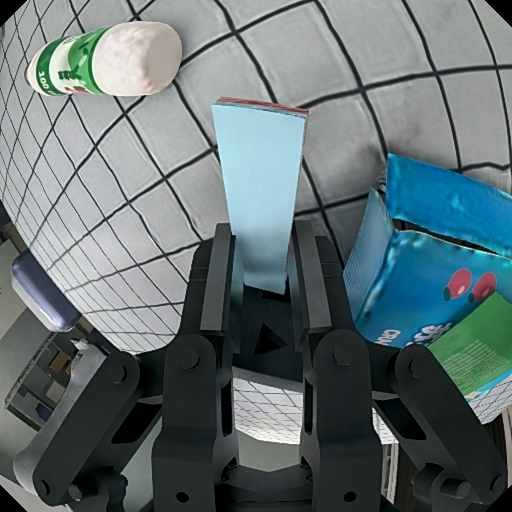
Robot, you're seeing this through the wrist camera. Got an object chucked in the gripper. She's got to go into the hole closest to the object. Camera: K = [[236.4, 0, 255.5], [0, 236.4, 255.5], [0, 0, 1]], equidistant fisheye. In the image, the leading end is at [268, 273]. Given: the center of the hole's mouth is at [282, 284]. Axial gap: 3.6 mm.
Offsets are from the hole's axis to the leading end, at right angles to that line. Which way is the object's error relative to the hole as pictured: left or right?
Left
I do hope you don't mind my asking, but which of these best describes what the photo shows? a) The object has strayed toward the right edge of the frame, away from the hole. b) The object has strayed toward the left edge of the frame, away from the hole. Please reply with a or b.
b
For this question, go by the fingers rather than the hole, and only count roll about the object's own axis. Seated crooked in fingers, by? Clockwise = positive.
+17°
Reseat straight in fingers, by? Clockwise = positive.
-17°
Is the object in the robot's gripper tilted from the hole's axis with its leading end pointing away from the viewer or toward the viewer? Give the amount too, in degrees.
12° away
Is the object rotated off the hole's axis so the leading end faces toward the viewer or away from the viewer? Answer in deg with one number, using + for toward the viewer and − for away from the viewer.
-12
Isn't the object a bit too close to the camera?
No
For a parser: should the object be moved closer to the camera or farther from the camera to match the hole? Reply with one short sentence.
It should be moved closer to the camera.
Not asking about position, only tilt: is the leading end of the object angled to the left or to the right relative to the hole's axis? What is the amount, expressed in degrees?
0°
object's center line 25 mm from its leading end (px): [266, 245]
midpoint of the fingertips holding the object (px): [265, 254]
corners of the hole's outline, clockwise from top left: [265, 265], [307, 273], [301, 305], [256, 296]
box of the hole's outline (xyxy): [256, 265, 307, 305]
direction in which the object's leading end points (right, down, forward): [0.06, 0.44, 0.89]
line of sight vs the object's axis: 22°
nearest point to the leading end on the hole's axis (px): [283, 280]
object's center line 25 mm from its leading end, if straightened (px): [267, 233]
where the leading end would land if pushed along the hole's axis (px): [268, 277]
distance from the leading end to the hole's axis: 7.4 mm
